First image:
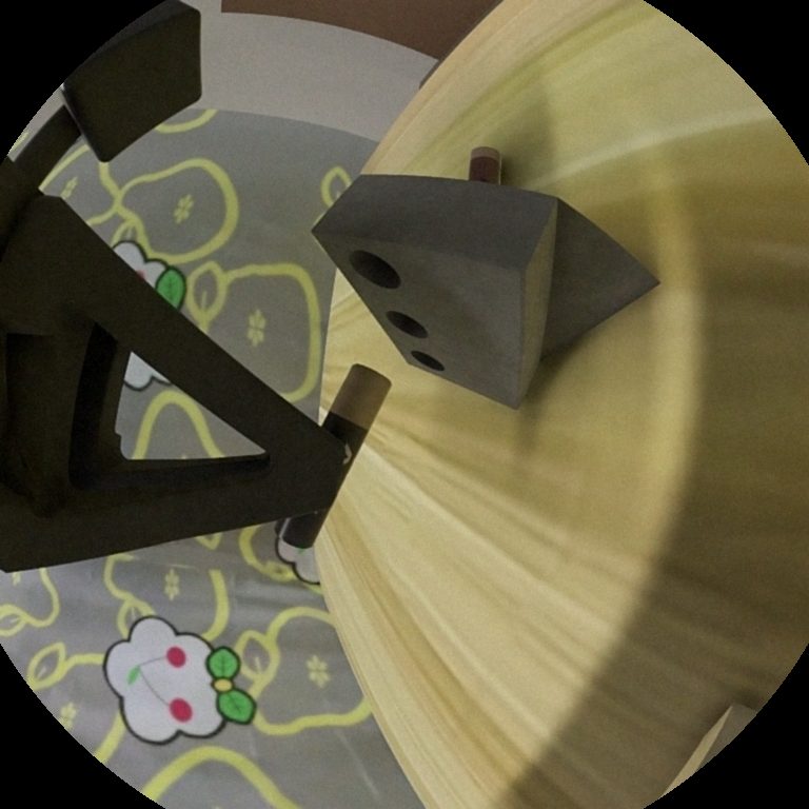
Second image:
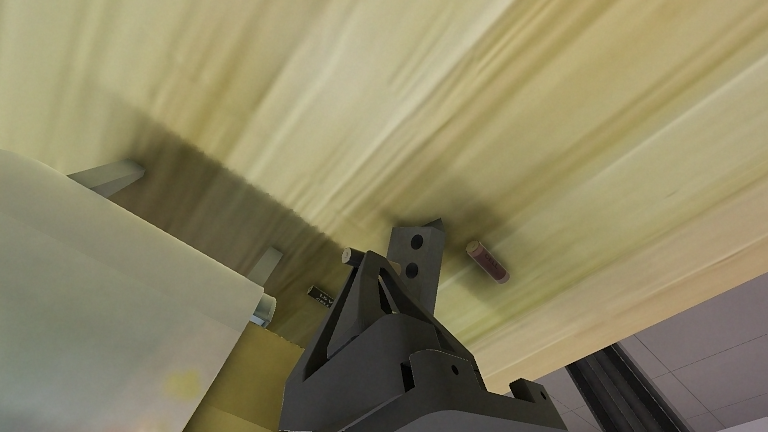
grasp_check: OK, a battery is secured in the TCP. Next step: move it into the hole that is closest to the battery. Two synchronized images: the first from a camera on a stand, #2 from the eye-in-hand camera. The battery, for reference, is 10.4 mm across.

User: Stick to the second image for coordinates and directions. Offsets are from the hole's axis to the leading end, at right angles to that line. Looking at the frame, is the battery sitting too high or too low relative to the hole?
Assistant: Too low
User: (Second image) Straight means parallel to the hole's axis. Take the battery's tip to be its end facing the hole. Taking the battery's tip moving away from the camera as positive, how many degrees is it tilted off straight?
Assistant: -2°
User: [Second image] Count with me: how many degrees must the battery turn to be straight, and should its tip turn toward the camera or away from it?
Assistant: 2 degrees, away from the camera.
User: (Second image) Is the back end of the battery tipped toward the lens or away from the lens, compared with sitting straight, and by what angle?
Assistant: Away from the lens, 2°
